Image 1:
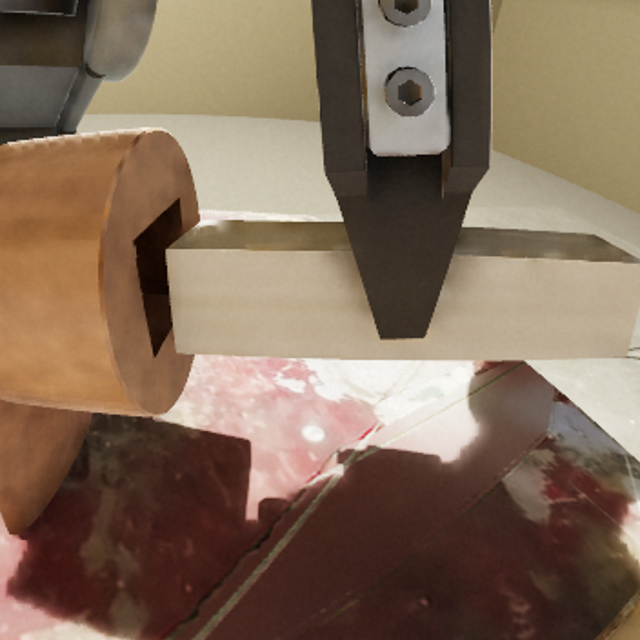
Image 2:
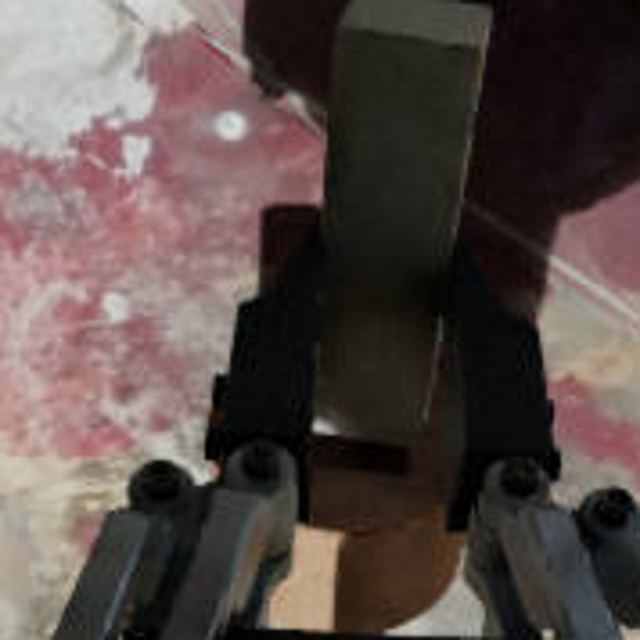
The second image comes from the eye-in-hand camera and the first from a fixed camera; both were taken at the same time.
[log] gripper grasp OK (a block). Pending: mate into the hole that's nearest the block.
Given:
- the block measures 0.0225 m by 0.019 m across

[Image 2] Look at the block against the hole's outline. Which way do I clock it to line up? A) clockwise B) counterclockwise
B
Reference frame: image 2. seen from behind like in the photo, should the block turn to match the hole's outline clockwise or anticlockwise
anticlockwise
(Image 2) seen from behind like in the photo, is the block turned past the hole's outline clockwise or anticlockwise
clockwise
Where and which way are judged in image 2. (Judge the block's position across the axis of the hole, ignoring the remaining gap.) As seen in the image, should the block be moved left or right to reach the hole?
Left
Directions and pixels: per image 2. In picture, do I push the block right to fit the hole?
No
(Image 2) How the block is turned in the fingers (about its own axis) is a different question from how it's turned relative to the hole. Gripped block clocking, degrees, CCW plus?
-9.4°
